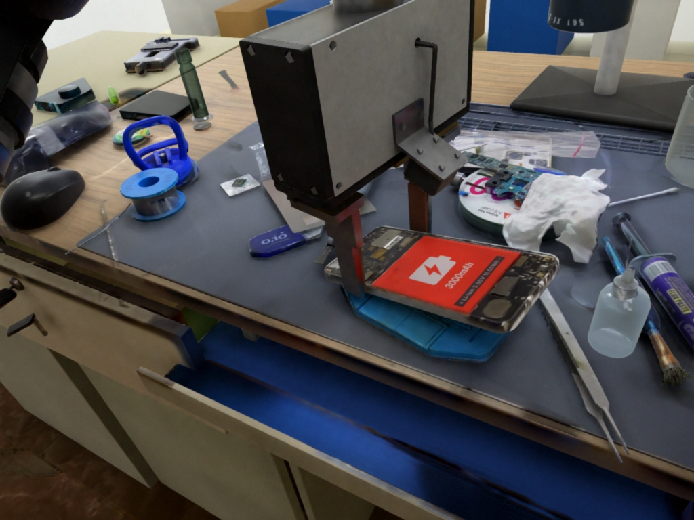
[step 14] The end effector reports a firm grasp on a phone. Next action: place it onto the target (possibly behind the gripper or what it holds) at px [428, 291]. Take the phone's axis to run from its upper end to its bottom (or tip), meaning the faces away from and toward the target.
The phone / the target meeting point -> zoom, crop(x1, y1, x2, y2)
crop(280, 130, 600, 450)
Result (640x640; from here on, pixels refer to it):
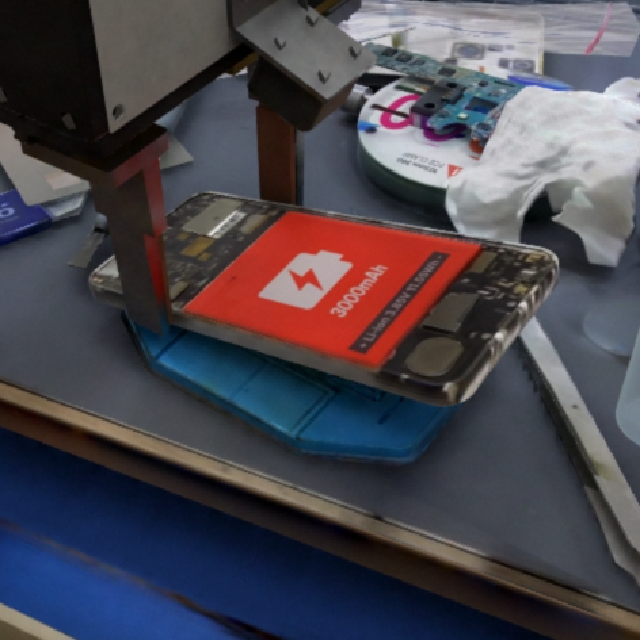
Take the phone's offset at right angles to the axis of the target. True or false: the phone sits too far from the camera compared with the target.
False
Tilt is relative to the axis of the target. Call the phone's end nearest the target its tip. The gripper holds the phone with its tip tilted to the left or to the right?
The tip is tilted to the right.
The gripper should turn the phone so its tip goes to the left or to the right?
So the tip goes to the left.
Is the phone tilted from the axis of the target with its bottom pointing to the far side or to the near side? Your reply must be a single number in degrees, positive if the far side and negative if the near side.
-6
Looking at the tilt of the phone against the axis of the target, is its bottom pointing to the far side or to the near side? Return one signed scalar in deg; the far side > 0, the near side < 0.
-6
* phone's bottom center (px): [304, 287]
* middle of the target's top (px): [298, 322]
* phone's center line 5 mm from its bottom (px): [301, 275]
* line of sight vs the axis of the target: 47°
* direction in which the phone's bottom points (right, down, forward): [0.27, 0.82, 0.50]
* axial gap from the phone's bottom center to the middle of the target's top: 20.2 mm
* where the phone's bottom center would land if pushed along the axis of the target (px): [304, 329]
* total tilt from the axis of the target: 12°
